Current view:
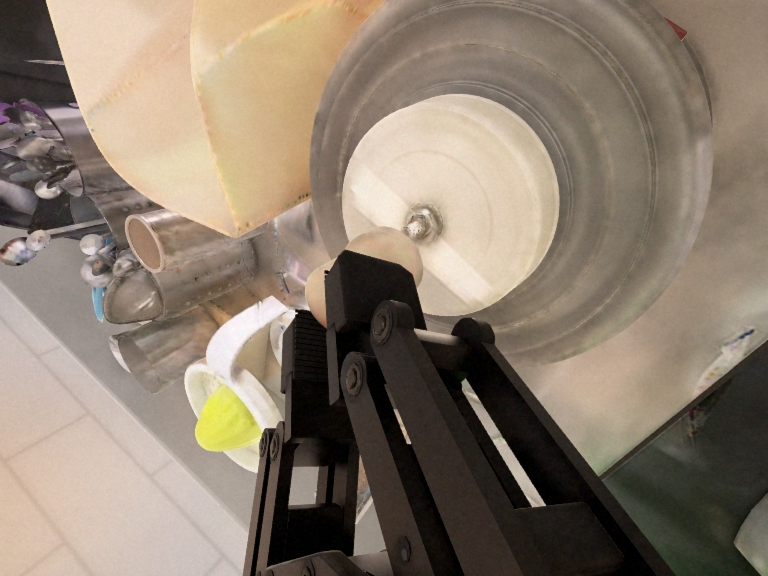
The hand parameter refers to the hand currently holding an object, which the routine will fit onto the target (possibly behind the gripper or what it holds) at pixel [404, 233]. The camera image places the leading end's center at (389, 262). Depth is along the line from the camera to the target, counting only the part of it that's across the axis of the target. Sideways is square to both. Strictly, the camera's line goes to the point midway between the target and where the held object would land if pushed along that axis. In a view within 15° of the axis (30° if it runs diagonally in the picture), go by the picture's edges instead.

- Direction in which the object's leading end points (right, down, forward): [0.50, -0.41, 0.76]
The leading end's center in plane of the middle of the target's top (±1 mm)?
No
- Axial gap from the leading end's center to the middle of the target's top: 29.2 mm
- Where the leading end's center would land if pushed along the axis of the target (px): (432, 234)
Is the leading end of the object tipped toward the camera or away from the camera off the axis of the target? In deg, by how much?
Away, 1 deg
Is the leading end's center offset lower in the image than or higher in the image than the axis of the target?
Lower
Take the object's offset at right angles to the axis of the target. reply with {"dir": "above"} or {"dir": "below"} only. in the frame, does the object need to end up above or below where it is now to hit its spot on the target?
{"dir": "above"}
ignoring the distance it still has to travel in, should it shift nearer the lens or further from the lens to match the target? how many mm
further from the lens, 9.7 mm
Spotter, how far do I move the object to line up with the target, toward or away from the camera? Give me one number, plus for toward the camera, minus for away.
-9.7 mm
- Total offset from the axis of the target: 11.0 mm
